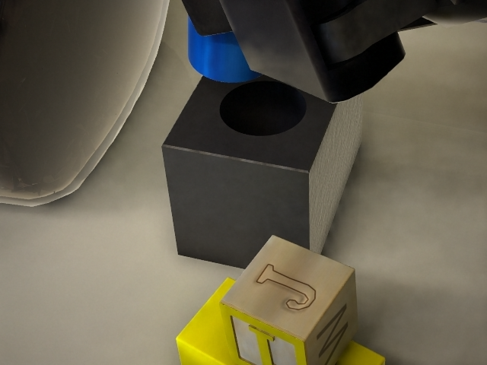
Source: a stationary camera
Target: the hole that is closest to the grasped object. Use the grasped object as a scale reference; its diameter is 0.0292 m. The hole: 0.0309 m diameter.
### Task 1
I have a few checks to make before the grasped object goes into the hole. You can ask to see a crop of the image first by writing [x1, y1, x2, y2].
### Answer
[110, 0, 370, 260]
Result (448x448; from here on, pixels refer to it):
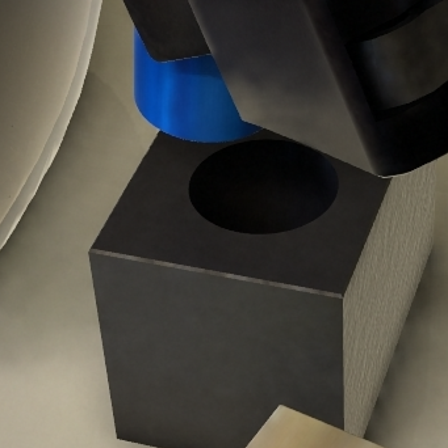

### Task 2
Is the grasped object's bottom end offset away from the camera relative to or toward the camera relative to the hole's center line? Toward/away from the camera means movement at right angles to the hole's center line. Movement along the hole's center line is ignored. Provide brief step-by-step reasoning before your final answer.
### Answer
Bottom at (207, 97), hole at (263, 185)
Gap along the axis ≈ 21.2 mm
Pushed straight in, it lands at (214, 180)
Its miss has a component of 8.3 px away from the camera
Scale that way ≈ 3.05 px/mm
Offset = 8.3 / 3.05 = 2.7 mm
Final answer: Away

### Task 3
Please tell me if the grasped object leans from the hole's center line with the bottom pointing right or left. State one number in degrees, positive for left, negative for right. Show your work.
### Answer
Bottom at (207, 97)
10 mm back along its center line: (209, 56)
If it were straight, that would be at (204, 55)
The difference has a component of 5.0 px right
At about 5.16 px/mm, that's 5.0 / 5.16 = 1.0 mm
Its back end leans asin(1.0 / 10) = 6° that way, so its bottom points left
Final answer: 6

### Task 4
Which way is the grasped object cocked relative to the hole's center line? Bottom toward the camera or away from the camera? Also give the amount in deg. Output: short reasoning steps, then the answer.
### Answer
If it were straight, the grasped object would be seen about 54° from end-on
It's seen about 52° from end-on
Its back end leans 54 - 52 = 2° toward the camera, so its bottom points away from the camera
Final answer: Away, 2°

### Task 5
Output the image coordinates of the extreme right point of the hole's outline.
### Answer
(338, 180)

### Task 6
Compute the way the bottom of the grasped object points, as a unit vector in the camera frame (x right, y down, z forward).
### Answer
[-0.04, 0.70, 0.72]

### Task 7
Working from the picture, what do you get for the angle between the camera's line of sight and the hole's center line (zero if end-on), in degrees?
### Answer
51°

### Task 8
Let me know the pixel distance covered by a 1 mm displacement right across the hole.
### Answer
4.9

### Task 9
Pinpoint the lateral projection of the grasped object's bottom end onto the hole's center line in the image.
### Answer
(259, 101)
